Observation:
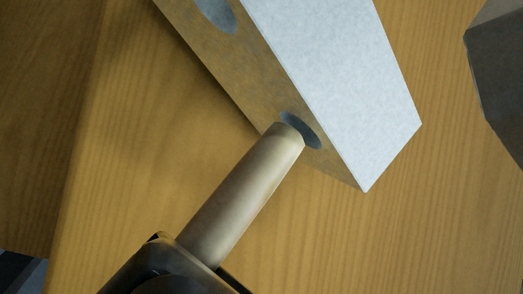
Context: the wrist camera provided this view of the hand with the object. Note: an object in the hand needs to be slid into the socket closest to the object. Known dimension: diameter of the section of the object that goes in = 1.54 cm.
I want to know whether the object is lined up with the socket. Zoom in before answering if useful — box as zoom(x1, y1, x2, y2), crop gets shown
zoom(170, 50, 410, 290)
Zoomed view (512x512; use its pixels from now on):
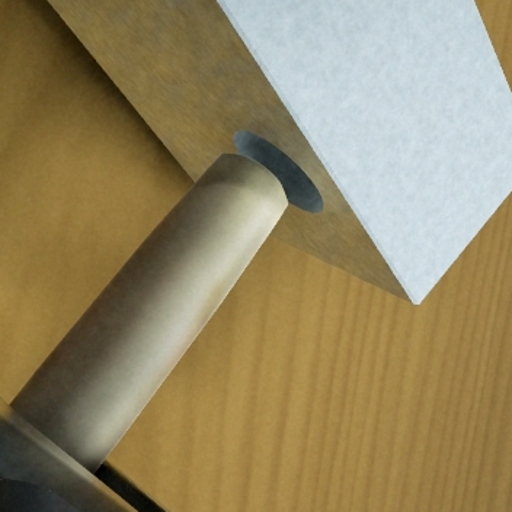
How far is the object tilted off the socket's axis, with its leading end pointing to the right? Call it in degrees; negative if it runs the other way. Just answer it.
-4
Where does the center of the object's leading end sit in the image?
(260, 172)
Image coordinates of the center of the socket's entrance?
(277, 172)
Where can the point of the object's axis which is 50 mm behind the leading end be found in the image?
(59, 429)
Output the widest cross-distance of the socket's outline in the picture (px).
116 px
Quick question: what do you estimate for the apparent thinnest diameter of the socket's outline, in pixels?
36 px
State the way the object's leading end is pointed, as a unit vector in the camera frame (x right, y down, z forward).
[0.61, -0.76, 0.21]
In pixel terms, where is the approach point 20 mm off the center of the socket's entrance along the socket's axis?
(194, 263)
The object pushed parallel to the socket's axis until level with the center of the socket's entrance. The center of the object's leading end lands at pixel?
(267, 163)
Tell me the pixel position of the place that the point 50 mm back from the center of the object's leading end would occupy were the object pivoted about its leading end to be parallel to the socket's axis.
(40, 411)
